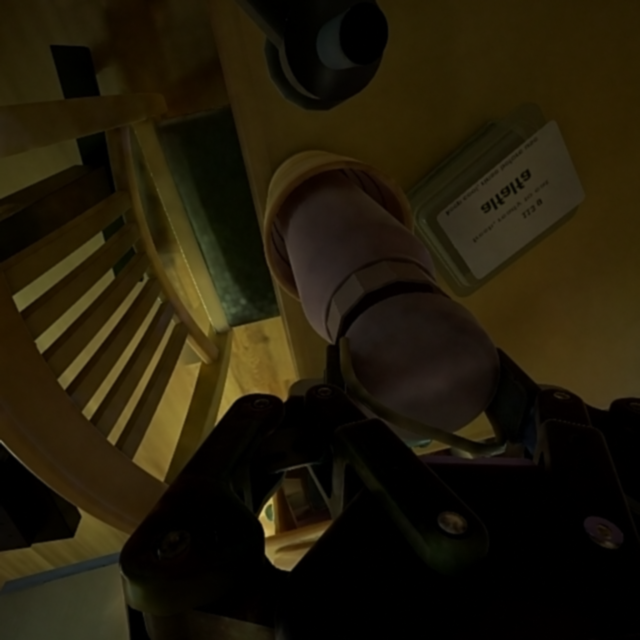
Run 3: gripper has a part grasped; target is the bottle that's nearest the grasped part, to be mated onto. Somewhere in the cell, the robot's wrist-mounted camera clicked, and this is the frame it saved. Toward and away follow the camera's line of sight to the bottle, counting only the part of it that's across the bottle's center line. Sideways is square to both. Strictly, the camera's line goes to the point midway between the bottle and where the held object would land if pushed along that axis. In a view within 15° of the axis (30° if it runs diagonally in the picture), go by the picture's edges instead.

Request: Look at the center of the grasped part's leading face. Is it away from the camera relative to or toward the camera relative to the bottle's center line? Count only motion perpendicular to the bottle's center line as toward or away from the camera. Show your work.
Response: Leading end at (411, 357), bottle at (396, 334)
Gap along the axis ≈ 8.1 mm
Pushed straight on, it lands at (404, 346)
Its miss has a component of 14.2 px away from the camera
Scale that way ≈ 1.81 px/mm
Offset = 14.2 / 1.81 = 7.8 mm
=> Away
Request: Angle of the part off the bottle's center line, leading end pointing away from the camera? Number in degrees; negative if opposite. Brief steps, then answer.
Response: If it were straight, the part would be seen about 43° from end-on
It's seen about 35° from end-on
Its rear end leans 43 - 35 = 8° toward the camera, so its leading end points away from the camera
=> 8
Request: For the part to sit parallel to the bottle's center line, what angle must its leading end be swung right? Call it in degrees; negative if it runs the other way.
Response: -8
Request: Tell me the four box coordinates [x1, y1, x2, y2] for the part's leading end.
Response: [339, 291, 484, 413]
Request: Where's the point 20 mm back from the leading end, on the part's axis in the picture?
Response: (421, 387)
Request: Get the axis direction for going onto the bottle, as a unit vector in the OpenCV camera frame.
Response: [-0.17, -0.51, 0.84]
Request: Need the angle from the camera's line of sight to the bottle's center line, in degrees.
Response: 39°
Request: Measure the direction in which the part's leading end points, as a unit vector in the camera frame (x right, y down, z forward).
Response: [0.03, -0.46, 0.89]
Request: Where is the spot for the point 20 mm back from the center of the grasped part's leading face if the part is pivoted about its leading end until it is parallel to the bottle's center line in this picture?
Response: (431, 389)
